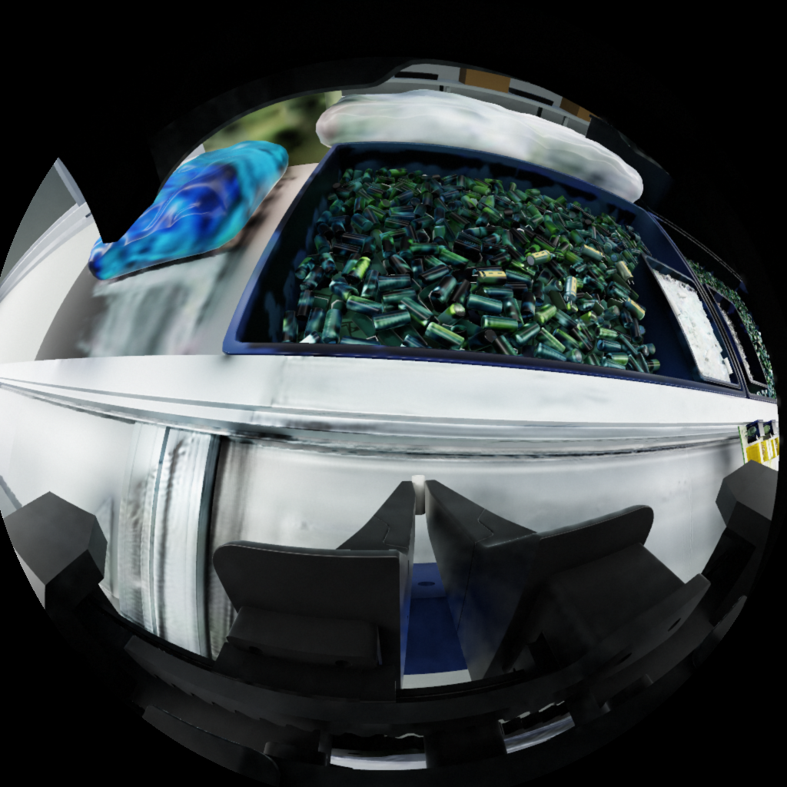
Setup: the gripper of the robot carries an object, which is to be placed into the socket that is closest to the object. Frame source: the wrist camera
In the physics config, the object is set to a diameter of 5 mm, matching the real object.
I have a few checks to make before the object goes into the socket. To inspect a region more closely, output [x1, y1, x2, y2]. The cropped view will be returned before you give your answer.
[340, 470, 500, 630]
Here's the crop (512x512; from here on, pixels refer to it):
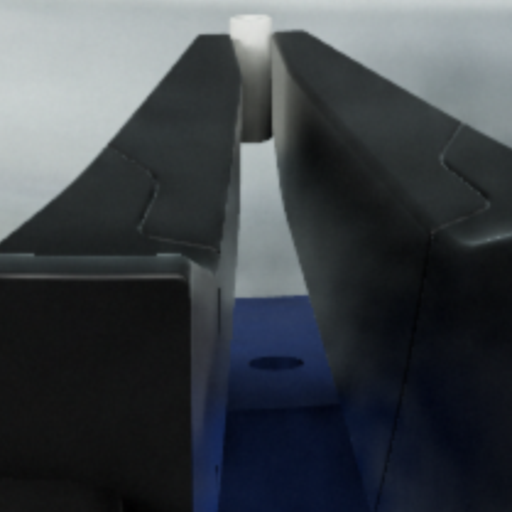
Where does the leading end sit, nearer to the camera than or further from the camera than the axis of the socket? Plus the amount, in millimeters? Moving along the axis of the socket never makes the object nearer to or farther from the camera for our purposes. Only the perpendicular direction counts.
0.5 mm nearer
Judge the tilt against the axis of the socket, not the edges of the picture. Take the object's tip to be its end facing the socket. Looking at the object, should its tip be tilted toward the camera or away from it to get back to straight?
toward
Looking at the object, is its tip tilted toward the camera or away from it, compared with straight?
away
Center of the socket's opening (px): (275, 363)
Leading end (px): (252, 138)
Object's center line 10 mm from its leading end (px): (251, 58)
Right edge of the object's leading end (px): (273, 137)
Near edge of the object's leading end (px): (252, 144)
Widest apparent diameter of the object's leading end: 41 px
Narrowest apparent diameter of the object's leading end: 12 px
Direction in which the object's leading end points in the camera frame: [0.03, 0.99, -0.13]
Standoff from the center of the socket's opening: 28.8 mm
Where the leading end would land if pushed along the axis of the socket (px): (252, 364)
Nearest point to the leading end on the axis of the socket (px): (274, 137)
